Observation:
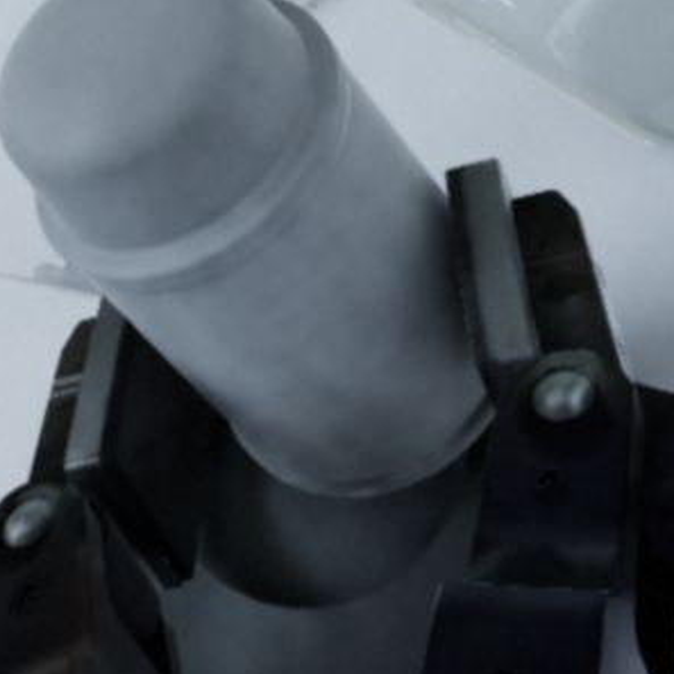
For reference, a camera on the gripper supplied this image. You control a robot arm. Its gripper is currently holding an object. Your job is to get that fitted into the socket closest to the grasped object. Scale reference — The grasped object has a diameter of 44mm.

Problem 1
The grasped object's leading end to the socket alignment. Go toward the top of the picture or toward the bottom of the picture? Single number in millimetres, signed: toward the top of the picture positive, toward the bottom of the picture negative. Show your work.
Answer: Leading end at (367, 344), socket at (306, 434)
Gap along the axis ≈ 2.3 mm
Pushed straight in, it lands at (373, 350)
Its miss has a component of 70.7 px toward the top of the picture
Scale that way ≈ 6.88 px/mm
Offset = 70.7 / 6.88 = 10.3 mm
=> -10.3

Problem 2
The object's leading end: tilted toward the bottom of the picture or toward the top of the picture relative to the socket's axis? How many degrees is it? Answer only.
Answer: 5° down

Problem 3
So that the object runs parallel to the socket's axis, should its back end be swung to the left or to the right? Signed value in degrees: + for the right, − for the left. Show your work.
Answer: Leading end at (367, 344)
50 mm back along its center line: (193, 144)
If it were straight, that would be at (215, 172)
The difference has a component of 23.5 px to the left
At about 8.53 px/mm, that's 23.5 / 8.53 = 2.8 mm
Its back end leans asin(2.8 / 50) = 3° that way, so its leading end points to the right
=> +3

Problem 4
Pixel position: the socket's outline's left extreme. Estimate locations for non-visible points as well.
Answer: (161, 458)

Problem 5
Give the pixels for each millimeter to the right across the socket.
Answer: 6.9

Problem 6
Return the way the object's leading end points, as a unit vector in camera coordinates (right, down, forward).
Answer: [0.50, 0.58, 0.65]
